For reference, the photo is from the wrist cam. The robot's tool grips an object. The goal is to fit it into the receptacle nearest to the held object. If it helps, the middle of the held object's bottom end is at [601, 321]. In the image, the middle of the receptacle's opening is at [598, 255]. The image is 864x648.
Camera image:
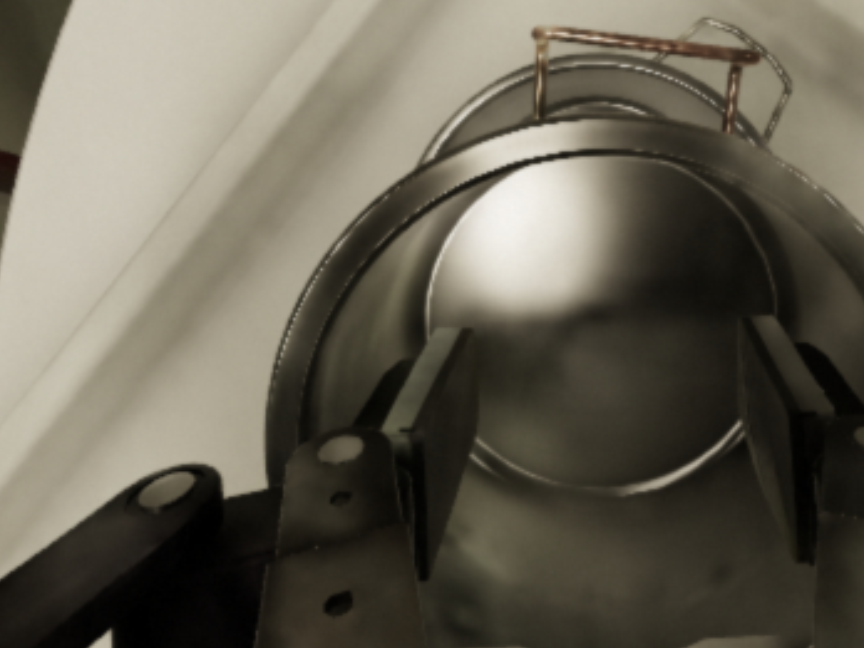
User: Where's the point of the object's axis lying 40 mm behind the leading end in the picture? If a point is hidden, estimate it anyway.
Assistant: [605, 432]
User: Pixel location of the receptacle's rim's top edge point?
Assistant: [598, 66]
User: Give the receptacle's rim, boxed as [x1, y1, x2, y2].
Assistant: [409, 67, 787, 456]
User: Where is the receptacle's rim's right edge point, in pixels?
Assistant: [789, 255]
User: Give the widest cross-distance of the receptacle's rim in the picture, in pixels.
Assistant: 390 px
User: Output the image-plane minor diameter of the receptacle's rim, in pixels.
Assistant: 378 px
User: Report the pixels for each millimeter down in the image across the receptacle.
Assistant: 4.4
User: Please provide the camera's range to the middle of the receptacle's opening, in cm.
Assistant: 15.6 cm
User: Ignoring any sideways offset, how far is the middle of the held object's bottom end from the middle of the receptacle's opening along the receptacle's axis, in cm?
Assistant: Hard to tell from nearly end-on: about 0.50 to 2.20 cm. A look from the side would help.
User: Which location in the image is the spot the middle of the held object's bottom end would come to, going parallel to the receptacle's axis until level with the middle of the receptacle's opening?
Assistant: [600, 311]
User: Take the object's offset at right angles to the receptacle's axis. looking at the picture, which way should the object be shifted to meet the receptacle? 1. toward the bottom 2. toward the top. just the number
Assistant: 2
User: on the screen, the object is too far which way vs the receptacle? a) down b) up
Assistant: a
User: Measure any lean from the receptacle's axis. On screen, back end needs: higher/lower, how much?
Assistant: Higher, 11°
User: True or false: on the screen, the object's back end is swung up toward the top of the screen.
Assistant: False
